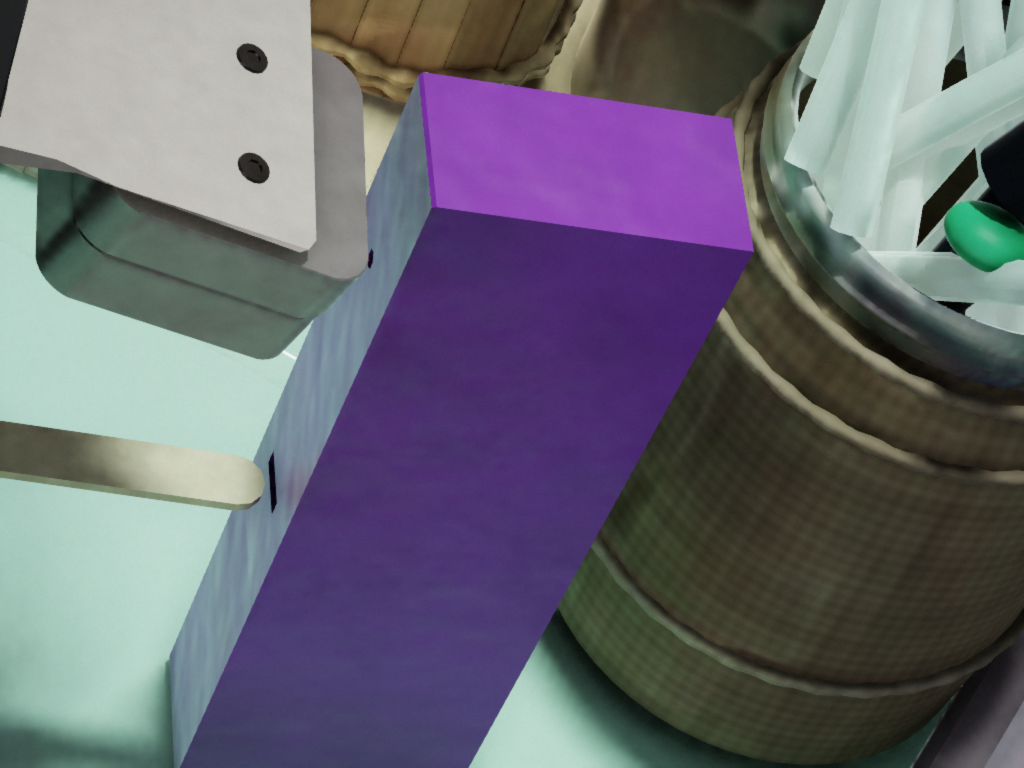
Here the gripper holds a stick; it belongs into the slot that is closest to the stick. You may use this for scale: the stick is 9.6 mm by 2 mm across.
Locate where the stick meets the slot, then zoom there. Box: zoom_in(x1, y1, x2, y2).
zoom_in(60, 380, 320, 640)
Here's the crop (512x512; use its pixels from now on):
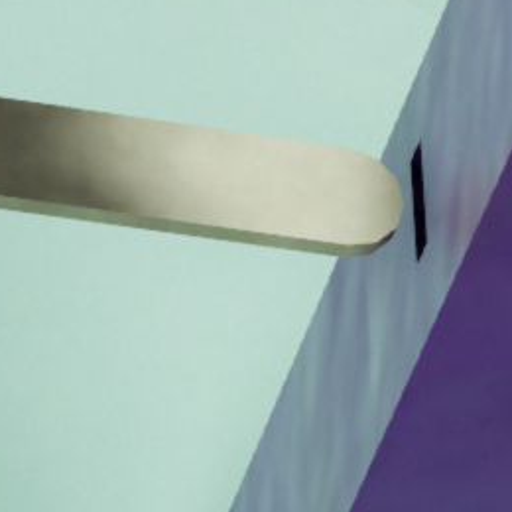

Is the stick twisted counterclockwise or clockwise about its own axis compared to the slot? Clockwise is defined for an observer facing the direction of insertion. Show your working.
Across its leading end, its midline runs from (400, 177) to (401, 243)
Matched to the slot, that would run from (400, 179) to (402, 241)
So it's rolled about 5° clockwise
=> Clockwise

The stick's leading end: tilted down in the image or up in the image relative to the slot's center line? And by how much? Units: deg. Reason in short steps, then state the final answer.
Leading end at (401, 210)
30 mm back along its center line: (49, 159)
If it were straight, that would be at (48, 169)
The difference has a component of 9.4 px up in the image
At about 12.15 px/mm, that's 9.4 / 12.15 = 0.8 mm
Its tail end leans asin(0.8 / 30) = 2° that way, so its leading end points down in the image
=> Down, 2°

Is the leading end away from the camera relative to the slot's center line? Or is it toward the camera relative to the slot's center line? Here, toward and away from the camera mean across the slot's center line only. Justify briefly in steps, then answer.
Leading end at (401, 210), slot at (418, 201)
Gap along the axis ≈ 2.2 mm
Pushed straight in, it lands at (426, 213)
Its miss has a component of 9.0 px toward the camera
Scale that way ≈ 2.83 px/mm
Offset = 9.0 / 2.83 = 3.2 mm
=> Toward

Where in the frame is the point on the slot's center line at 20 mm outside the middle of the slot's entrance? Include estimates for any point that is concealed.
(186, 174)

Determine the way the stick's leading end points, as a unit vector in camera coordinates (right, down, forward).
[0.95, 0.15, 0.29]

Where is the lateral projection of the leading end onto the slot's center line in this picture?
(393, 199)

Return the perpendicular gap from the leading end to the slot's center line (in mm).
3.3 mm
